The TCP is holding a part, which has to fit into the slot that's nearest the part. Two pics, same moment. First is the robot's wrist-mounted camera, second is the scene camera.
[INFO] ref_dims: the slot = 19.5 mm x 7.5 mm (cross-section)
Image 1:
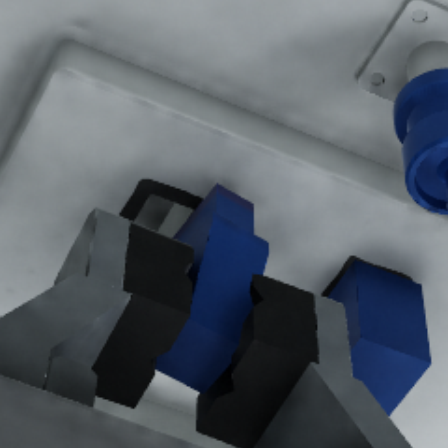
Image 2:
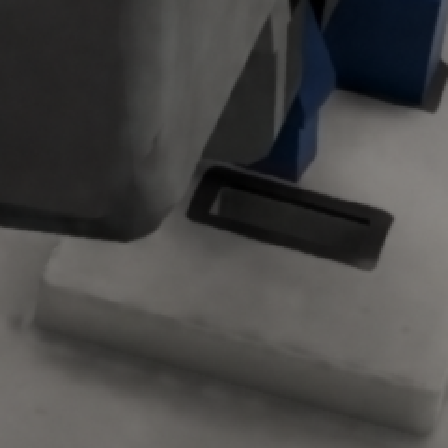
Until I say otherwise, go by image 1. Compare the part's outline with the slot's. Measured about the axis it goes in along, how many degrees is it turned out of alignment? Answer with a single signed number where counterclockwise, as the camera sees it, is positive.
-8 degrees

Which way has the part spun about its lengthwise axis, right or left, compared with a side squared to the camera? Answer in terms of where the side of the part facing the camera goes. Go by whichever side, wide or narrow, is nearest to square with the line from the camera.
Right

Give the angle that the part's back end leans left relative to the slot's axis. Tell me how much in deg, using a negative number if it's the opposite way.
0

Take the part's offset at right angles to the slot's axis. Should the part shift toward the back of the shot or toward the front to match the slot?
Toward the back

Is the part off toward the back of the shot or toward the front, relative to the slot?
Toward the front

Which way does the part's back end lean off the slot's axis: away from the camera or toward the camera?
Toward
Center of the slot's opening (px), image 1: (146, 244)
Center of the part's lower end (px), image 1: (200, 236)
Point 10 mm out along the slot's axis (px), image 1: (141, 290)
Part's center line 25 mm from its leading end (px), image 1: (195, 348)
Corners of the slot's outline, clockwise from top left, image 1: (150, 192), (195, 209), (143, 293), (99, 277)
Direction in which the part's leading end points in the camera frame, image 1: [-0.01, -0.48, 0.87]
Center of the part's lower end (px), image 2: (238, 149)
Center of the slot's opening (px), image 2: (289, 216)
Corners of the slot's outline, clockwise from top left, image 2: (223, 179), (372, 220), (357, 254), (206, 212)
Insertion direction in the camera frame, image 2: [-0.12, 0.78, 0.61]
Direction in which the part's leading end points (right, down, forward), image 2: [-0.03, 0.79, 0.61]
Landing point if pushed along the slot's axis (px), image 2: (234, 174)
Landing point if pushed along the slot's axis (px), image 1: (201, 217)

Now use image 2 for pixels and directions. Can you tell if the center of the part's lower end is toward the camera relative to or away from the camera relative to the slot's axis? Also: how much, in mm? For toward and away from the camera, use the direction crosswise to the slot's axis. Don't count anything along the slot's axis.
Away, 6.6 mm

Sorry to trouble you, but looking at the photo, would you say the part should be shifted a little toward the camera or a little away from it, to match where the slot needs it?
toward
